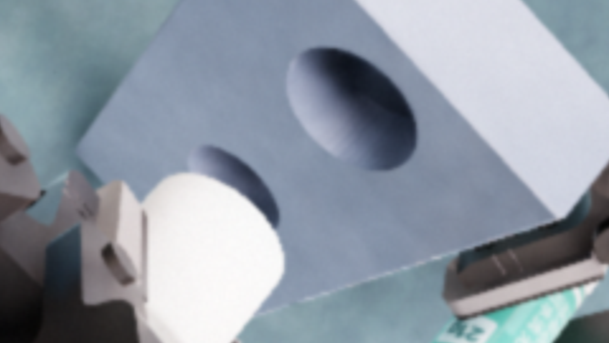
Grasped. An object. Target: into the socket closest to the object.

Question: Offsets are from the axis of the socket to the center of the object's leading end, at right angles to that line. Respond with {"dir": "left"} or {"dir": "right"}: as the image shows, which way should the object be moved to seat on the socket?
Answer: {"dir": "right"}
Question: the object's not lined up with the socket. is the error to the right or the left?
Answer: to the left
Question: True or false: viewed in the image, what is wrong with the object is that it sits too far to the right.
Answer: False
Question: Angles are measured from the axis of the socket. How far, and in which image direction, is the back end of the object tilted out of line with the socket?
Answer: 3° to the right
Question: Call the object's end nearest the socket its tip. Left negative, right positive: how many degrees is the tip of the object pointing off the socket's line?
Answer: -3°
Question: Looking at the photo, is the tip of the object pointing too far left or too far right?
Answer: It's pointing too far left.
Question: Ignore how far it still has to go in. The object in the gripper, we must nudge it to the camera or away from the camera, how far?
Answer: To the camera, 4.0 mm.
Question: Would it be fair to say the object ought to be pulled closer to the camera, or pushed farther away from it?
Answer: pulled
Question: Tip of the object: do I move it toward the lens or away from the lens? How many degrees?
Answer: Toward the lens, 9°
